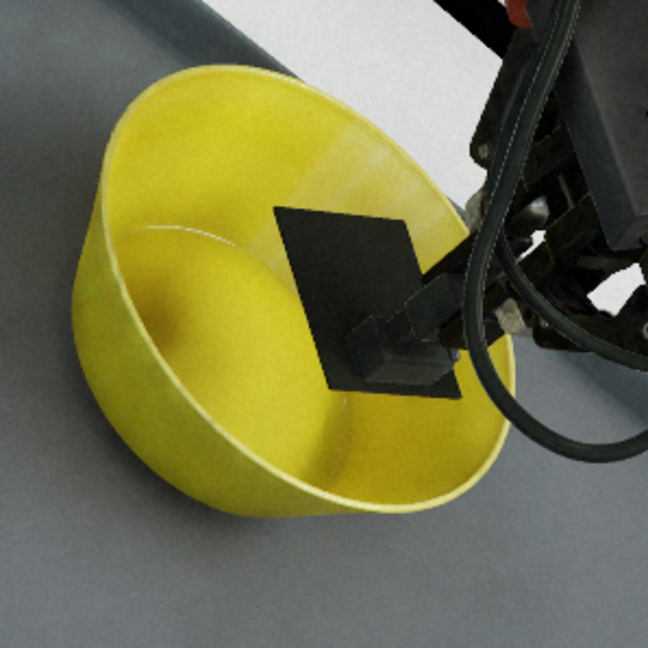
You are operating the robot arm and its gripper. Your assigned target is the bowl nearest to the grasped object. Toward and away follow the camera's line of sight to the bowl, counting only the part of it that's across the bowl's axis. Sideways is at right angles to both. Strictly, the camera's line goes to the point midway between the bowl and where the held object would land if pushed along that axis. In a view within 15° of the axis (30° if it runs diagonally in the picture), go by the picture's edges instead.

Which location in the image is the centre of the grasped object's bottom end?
(365, 304)
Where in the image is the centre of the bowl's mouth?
(314, 281)
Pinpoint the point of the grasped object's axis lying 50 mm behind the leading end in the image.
(456, 232)
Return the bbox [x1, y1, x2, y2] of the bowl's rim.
[109, 69, 509, 504]
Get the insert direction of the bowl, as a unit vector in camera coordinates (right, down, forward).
[-0.59, 0.50, 0.64]
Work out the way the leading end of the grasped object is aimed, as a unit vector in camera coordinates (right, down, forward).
[-0.59, 0.50, 0.63]
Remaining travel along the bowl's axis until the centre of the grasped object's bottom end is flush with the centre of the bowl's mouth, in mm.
9.1 mm
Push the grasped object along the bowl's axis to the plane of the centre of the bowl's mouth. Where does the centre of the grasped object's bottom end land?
(350, 317)
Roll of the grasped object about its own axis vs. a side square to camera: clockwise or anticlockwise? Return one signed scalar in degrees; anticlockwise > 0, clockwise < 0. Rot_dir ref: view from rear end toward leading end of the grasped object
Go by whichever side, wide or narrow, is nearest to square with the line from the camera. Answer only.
-31
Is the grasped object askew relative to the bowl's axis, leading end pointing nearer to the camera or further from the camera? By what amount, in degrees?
0°
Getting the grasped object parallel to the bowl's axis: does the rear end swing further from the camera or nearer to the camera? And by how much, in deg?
0°
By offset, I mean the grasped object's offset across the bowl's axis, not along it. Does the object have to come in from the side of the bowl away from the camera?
Yes
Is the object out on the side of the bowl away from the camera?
Yes
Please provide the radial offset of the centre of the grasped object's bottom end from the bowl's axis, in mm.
17.6 mm
